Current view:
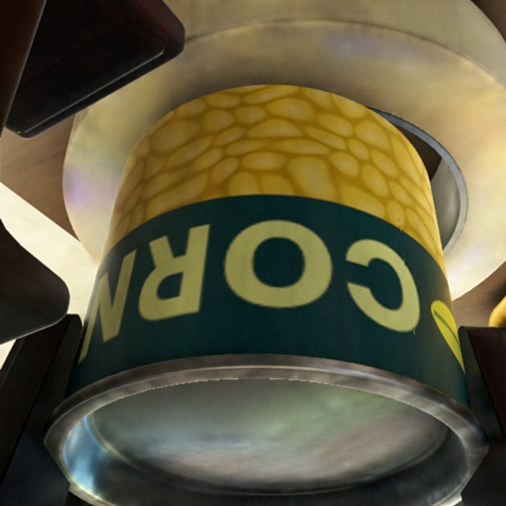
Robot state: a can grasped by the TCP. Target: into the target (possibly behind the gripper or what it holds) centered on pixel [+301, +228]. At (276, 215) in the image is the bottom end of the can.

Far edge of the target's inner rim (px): (300, 309)
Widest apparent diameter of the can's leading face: 309 px
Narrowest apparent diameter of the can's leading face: 222 px
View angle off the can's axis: 45.4°
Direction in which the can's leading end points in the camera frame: [0.01, -0.79, 0.61]
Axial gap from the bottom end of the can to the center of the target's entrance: 12.7 mm
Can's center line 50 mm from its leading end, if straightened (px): (274, 450)
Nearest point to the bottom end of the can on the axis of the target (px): (302, 270)
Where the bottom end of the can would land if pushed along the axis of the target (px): (276, 171)
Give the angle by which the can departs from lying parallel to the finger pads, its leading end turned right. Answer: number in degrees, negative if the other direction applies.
0.4
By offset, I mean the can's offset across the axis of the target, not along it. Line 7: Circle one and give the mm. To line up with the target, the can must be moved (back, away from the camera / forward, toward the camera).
Back, away from the camera, 20.1 mm
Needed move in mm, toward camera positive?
-20.1 mm
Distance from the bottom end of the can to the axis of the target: 20.9 mm
